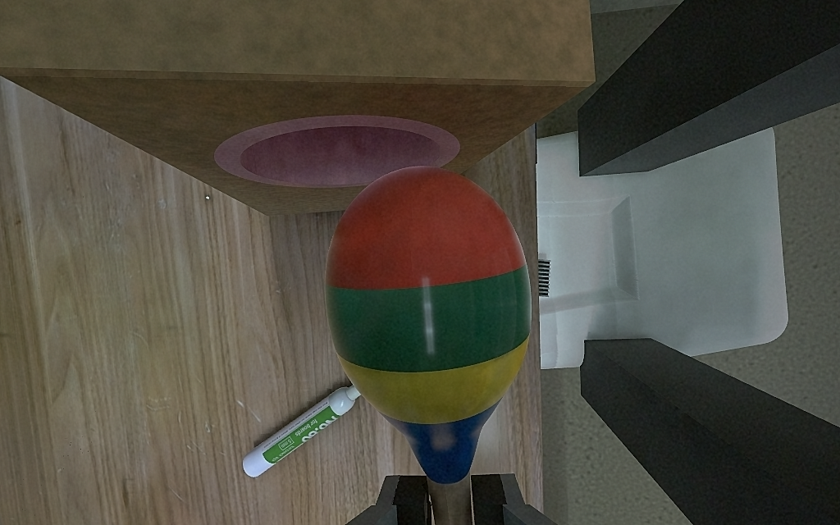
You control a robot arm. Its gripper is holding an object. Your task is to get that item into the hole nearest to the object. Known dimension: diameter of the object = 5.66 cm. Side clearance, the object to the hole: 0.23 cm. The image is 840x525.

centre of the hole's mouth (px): [347, 163]
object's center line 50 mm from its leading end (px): [432, 340]
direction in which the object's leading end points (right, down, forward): [-0.12, -0.98, -0.16]
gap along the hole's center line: 8 mm
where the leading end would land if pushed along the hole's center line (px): [409, 138]
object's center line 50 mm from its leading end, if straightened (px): [432, 347]
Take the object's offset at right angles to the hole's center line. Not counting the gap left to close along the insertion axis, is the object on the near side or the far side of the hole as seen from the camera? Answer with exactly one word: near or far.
near
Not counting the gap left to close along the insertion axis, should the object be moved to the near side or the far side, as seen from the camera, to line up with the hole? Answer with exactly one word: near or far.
far
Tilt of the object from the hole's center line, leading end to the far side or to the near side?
near side
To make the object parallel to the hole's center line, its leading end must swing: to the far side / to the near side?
far side
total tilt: 6°
